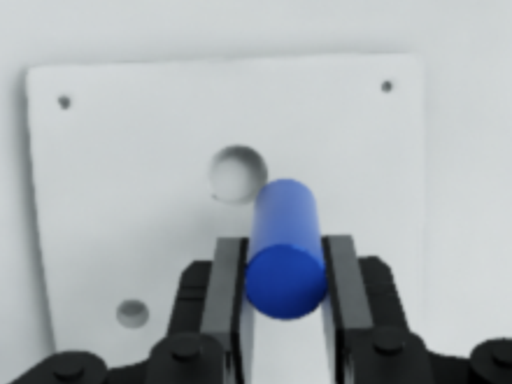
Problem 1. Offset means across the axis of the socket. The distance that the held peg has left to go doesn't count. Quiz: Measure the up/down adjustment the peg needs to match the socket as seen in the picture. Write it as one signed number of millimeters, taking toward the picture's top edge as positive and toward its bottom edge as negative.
+5.2 mm
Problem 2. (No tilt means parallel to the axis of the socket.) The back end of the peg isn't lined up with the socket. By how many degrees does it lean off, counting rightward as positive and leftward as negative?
-15°
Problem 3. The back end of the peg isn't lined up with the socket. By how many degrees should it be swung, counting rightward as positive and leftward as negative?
+15°
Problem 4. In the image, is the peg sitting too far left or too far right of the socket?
Right
